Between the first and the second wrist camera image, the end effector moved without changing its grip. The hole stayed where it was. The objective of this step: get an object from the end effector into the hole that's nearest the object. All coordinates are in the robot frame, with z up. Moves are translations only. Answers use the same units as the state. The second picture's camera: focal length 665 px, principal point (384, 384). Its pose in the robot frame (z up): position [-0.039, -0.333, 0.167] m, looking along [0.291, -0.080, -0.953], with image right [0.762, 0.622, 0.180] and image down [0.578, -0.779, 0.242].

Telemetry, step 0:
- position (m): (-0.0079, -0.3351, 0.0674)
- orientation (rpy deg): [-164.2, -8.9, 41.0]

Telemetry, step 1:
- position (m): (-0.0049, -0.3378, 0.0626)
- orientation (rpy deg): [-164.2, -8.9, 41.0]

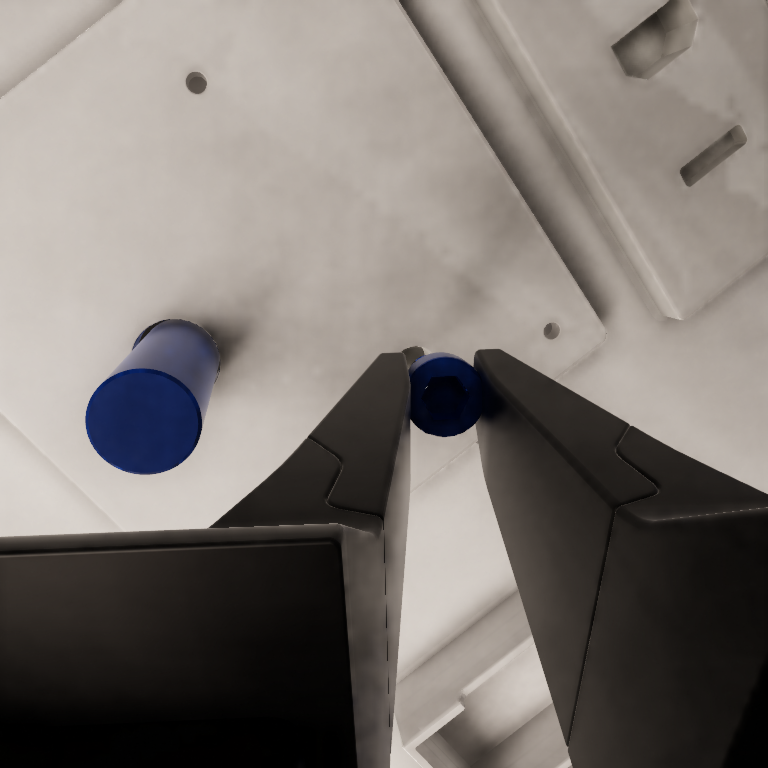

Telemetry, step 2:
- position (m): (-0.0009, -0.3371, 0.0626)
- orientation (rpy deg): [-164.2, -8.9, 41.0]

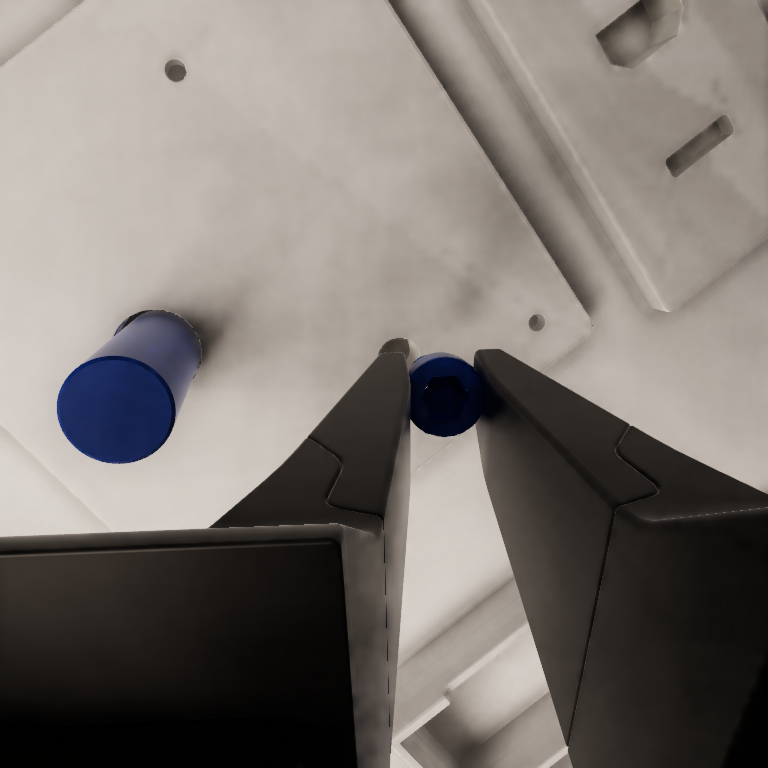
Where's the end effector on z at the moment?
0.0626

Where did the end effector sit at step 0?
(-0.0079, -0.3351, 0.0674)
